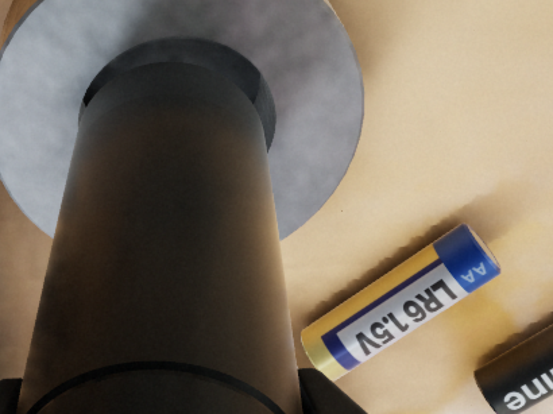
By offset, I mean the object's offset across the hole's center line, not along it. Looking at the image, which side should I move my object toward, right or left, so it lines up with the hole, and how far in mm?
Right, 1.8 mm

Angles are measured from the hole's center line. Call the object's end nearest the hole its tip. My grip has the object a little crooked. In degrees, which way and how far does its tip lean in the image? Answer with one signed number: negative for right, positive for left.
-5°

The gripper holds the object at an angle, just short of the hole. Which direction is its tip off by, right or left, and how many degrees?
Right, 5 degrees

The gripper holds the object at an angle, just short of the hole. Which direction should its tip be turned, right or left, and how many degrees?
Left, 5 degrees

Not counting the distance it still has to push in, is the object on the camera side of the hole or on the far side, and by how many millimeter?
On the far side, 1.6 mm.

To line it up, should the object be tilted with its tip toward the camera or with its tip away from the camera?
Tilt it 4° with its tip toward the camera.

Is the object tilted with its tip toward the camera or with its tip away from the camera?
It's tilted 4° with its tip away from the camera.
